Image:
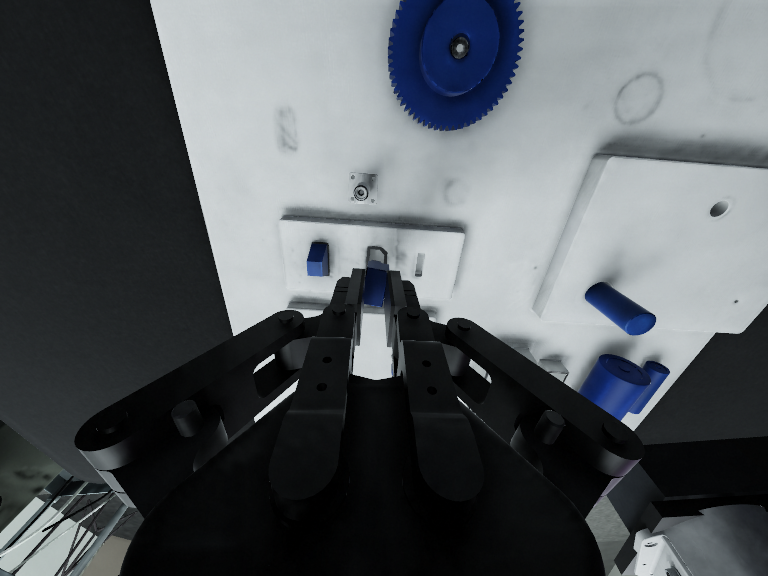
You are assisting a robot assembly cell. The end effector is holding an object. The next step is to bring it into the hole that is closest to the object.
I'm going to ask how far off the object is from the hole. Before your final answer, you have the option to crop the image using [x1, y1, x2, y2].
[330, 230, 430, 330]
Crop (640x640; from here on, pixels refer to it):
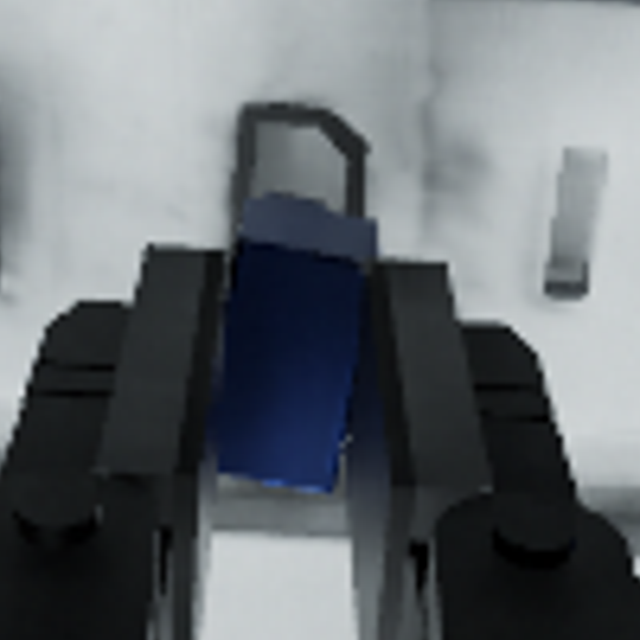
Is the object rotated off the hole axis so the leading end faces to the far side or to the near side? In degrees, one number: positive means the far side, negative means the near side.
9
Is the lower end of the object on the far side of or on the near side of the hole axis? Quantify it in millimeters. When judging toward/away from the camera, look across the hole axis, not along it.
Far side, 2.3 mm
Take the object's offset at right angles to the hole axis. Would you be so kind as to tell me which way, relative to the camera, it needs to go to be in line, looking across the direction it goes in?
Toward the camera
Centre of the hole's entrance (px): [297, 209]
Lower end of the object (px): [294, 284]
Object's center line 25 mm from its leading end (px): [286, 369]
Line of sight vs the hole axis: 23°
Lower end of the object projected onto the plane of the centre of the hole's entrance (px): [298, 230]
